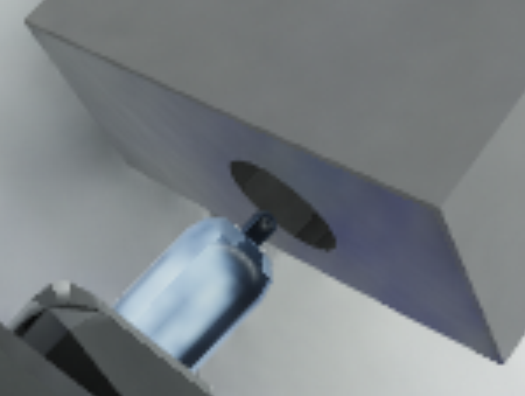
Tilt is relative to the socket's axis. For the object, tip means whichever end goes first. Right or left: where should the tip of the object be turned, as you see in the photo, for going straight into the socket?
left

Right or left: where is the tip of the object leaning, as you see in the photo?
right

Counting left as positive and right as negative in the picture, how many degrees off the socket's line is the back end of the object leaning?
3.8°

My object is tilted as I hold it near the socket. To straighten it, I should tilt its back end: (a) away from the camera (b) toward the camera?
b
